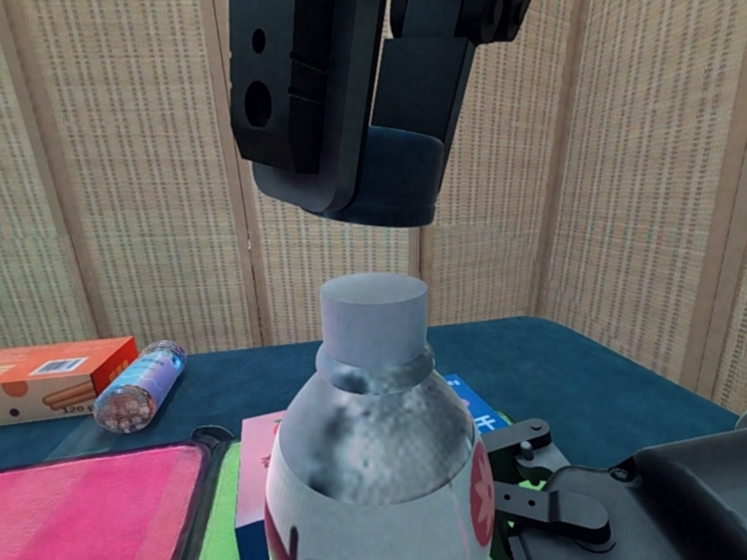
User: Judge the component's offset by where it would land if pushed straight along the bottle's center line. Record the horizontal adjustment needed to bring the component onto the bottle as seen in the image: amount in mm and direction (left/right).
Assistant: 1.4 mm right
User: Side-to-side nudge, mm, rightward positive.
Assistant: 1.4 mm
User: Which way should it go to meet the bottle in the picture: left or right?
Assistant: Right
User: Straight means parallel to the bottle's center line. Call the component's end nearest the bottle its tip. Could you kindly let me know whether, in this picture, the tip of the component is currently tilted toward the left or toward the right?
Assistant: The tip is tilted toward the left.
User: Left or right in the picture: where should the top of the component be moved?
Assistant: Left
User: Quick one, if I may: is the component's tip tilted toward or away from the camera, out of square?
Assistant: Away
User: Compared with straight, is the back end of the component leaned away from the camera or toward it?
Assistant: Toward the camera
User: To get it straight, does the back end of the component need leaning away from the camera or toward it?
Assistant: Away from the camera
